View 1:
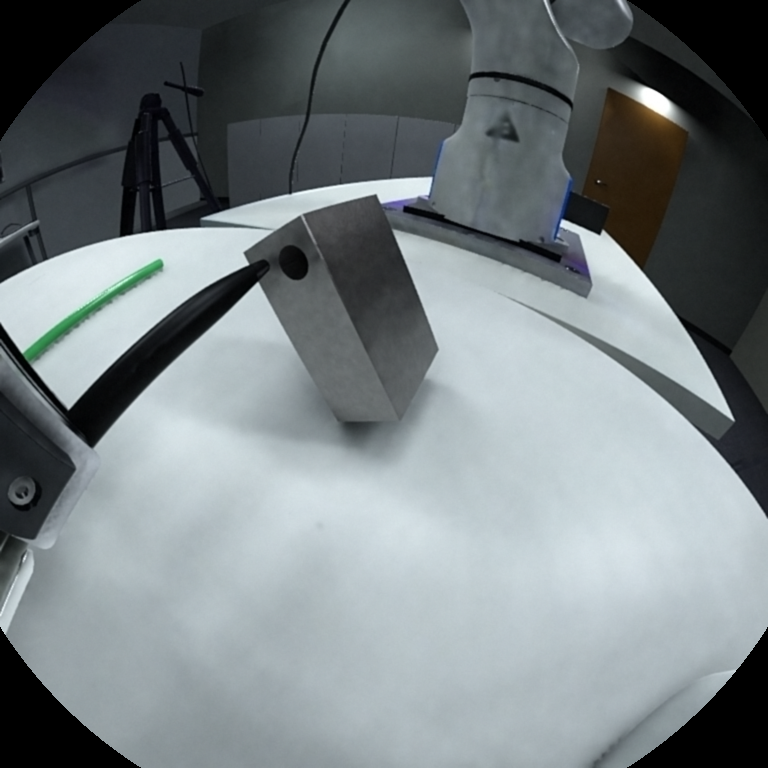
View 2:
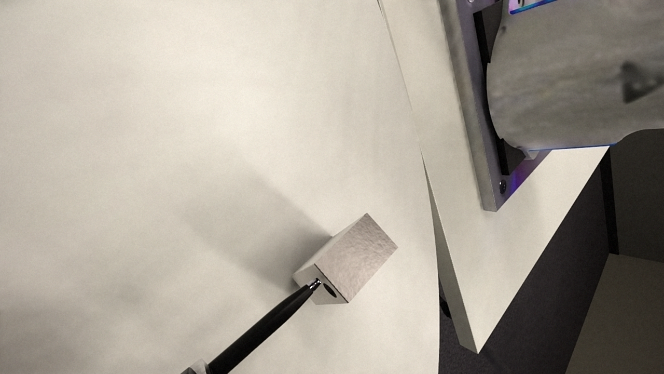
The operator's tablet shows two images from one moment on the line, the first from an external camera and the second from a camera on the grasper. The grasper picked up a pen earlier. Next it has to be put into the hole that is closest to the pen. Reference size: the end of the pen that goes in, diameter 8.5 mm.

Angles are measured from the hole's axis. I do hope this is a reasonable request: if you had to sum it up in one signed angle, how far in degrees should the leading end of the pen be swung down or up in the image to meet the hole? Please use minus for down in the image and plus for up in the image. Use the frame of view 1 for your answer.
-5°

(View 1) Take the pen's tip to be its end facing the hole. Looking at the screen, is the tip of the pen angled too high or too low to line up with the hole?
Too high

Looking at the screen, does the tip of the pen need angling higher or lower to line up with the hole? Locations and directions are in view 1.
Lower

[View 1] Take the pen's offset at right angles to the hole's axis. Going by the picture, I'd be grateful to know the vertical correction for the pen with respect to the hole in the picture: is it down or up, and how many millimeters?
Down, 2.9 mm

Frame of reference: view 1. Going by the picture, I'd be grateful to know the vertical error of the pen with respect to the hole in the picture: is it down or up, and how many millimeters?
Up, 2.9 mm

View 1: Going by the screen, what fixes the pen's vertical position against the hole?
Bring it lower

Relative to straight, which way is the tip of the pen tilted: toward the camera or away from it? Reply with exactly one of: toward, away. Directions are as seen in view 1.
toward

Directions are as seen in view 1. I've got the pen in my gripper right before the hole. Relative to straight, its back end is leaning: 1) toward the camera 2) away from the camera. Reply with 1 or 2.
2

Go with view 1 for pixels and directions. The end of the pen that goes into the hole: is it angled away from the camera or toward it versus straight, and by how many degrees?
Toward the camera, 3°

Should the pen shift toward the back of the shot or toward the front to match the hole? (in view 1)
Toward the front
